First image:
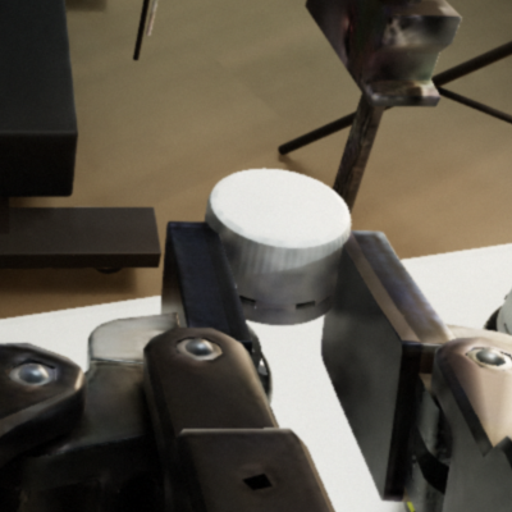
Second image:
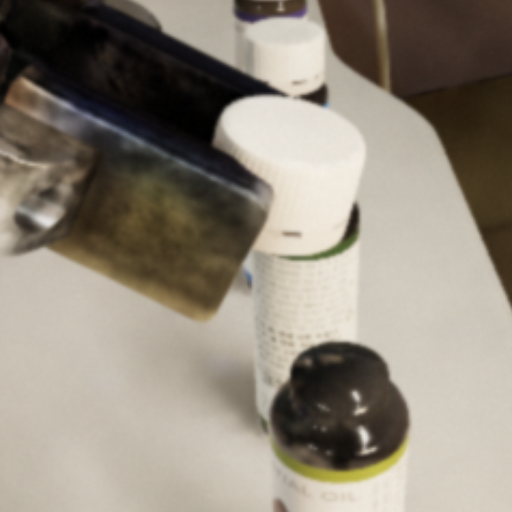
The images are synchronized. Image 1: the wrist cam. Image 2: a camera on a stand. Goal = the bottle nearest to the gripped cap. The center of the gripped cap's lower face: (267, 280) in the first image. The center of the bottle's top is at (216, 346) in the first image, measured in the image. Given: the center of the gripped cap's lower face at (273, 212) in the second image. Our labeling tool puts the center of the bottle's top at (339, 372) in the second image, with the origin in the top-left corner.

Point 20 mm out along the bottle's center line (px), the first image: (235, 273)
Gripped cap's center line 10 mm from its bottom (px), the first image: (276, 226)
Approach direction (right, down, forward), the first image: [-0.07, 0.74, 0.67]
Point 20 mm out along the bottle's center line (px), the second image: (342, 270)
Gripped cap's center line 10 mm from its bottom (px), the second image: (288, 153)
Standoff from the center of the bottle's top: 30.6 mm
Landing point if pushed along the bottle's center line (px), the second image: (276, 375)
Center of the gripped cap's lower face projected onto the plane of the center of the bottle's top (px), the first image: (233, 395)

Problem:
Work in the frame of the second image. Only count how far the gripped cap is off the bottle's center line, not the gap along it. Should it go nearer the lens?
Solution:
No

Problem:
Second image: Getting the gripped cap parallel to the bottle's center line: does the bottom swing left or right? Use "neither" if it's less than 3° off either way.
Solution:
Right

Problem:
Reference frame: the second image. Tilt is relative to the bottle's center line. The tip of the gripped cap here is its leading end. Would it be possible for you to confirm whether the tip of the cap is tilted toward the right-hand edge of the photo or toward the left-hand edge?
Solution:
It is tilted toward the left-hand edge.
